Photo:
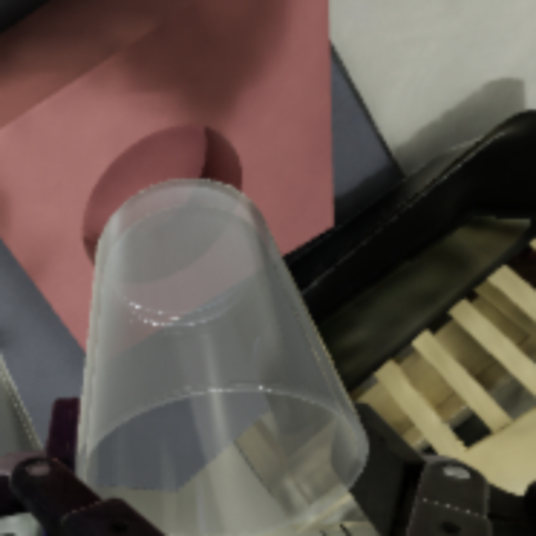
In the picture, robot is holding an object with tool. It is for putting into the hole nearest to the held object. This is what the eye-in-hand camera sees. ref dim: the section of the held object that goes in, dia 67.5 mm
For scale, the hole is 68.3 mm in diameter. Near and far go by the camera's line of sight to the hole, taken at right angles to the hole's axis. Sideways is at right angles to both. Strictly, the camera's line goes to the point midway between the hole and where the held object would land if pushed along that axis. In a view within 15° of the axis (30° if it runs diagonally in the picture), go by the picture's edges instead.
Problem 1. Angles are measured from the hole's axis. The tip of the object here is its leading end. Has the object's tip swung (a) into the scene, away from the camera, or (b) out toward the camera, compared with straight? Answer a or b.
a
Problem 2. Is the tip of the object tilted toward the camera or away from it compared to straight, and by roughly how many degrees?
Away from the camera, 15°
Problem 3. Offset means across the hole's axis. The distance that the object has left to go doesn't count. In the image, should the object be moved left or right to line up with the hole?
Right
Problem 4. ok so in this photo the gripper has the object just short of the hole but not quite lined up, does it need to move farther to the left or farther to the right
farther to the right
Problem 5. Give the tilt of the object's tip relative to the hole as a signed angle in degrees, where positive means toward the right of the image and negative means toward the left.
+16°
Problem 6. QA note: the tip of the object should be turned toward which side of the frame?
Left
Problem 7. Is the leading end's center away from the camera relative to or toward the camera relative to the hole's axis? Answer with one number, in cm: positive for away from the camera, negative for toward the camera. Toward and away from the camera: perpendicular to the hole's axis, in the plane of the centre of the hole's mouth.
+0.37
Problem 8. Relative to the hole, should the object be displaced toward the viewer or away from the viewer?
Toward the viewer
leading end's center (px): (181, 254)
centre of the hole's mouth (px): (164, 213)
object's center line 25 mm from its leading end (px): (188, 298)
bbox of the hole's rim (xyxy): [82, 125, 242, 283]
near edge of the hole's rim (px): (119, 154)
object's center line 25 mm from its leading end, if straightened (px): (213, 297)
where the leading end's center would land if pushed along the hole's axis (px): (159, 226)
